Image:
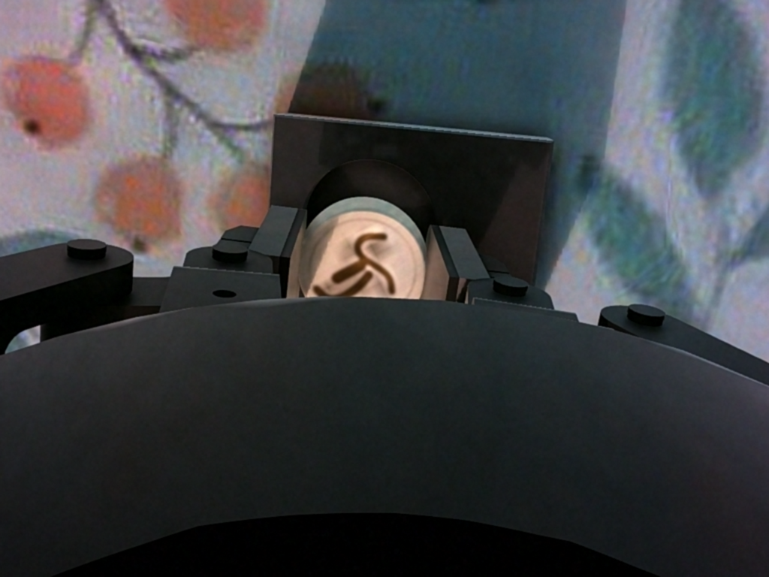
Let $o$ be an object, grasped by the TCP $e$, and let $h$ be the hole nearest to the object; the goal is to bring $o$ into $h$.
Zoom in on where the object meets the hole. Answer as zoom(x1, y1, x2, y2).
zoom(190, 80, 520, 410)
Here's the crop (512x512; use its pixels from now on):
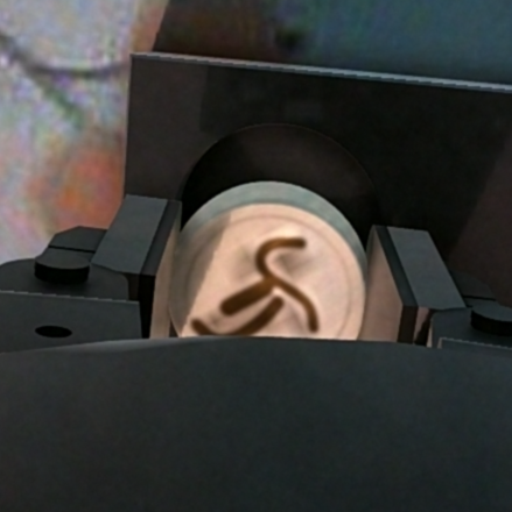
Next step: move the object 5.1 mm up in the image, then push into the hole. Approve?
Not yet. Swing the object's tail end 6 deg left and 5 deg up in the image, pivoting on its leading end. Then make that move, and slide it straight in.
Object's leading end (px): (268, 274)
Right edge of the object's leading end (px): (364, 272)
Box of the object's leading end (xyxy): [172, 179, 364, 364]
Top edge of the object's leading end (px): (267, 179)
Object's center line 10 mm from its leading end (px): (268, 296)
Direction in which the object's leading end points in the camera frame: [-0.02, -0.30, 0.95]
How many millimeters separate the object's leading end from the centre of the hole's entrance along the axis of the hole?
Unclear when looking along the axis: about 0 to 14 mm. A side view would settle it.
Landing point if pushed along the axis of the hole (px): (271, 268)
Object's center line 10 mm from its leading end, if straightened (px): (259, 289)
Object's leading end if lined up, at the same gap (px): (273, 235)
